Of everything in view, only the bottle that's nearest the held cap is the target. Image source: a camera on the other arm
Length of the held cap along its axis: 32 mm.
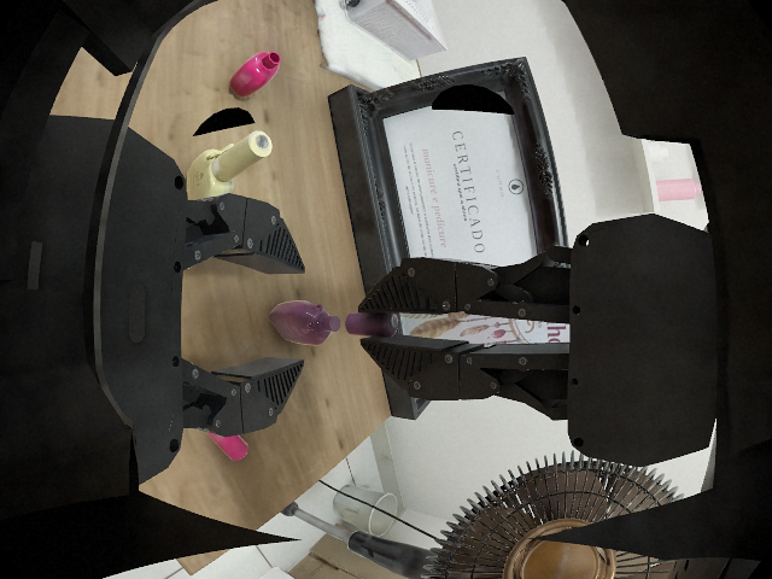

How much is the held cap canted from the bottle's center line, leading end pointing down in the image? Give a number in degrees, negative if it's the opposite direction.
0
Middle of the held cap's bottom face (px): (351, 323)
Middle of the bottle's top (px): (335, 323)
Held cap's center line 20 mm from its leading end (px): (376, 324)
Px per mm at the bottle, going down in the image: 1.4
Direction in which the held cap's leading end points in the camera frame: [-0.86, 0.05, 0.51]
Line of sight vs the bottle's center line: 47°
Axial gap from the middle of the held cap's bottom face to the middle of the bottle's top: 15 mm
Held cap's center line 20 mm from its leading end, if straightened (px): (375, 323)
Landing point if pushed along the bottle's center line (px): (335, 323)
